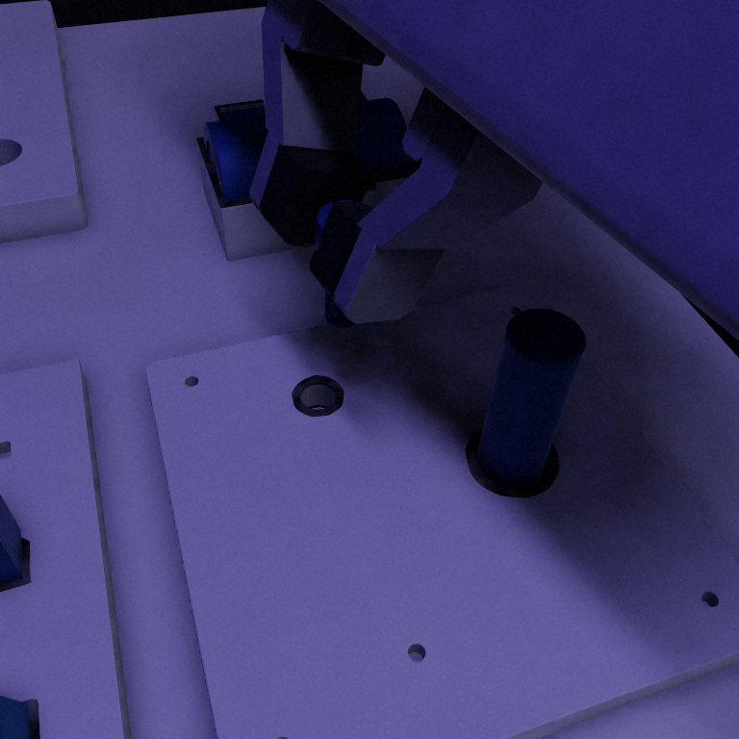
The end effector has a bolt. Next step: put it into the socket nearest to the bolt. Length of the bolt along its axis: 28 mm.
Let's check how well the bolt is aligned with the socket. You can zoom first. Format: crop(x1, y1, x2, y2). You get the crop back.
crop(240, 270, 410, 440)
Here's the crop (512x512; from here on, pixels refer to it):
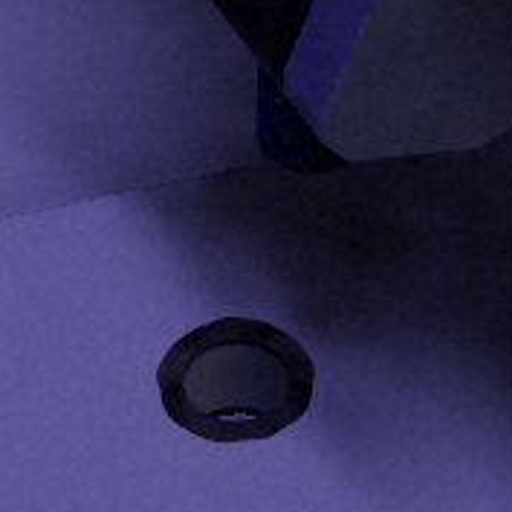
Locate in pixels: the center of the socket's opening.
(236, 379)
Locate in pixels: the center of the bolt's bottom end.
(307, 139)
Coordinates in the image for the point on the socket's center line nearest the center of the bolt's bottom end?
(231, 171)
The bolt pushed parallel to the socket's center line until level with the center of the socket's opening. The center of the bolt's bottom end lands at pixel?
(305, 346)
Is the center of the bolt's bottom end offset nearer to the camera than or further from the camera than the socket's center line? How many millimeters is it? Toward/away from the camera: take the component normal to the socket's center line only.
further, 3.5 mm
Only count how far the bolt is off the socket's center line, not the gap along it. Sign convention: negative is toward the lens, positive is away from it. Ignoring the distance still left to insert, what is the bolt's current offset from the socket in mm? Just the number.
3.5
